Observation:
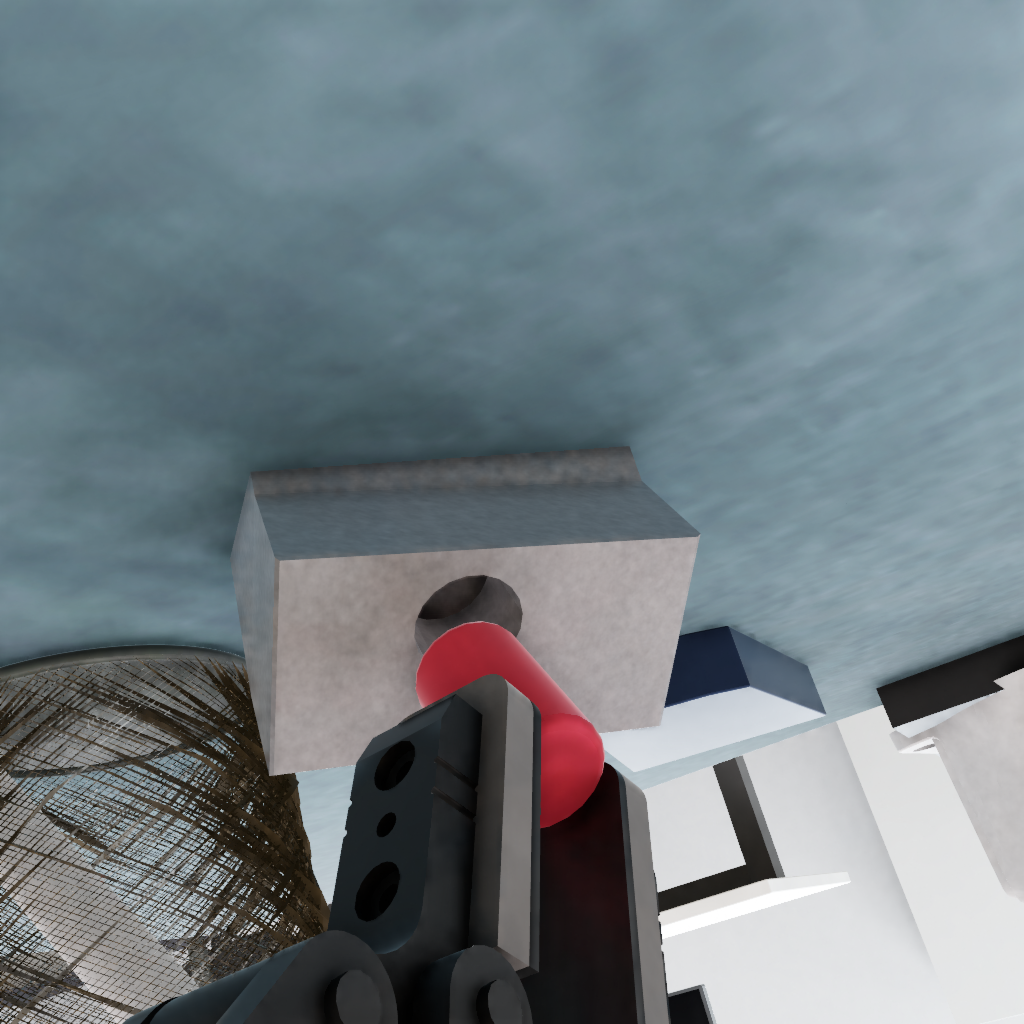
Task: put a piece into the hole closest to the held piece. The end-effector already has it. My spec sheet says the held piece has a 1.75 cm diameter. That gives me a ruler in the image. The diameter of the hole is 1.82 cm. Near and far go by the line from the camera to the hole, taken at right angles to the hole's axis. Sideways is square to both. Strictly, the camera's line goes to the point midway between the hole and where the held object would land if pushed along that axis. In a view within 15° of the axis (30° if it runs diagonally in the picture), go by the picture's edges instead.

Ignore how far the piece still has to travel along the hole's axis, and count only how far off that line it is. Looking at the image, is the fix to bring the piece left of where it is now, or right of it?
The fix is to bring it right.
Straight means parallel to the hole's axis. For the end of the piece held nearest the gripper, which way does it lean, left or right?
right
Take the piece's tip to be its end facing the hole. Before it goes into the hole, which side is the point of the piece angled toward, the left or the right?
It's angled toward the left.
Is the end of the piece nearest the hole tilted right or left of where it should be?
left
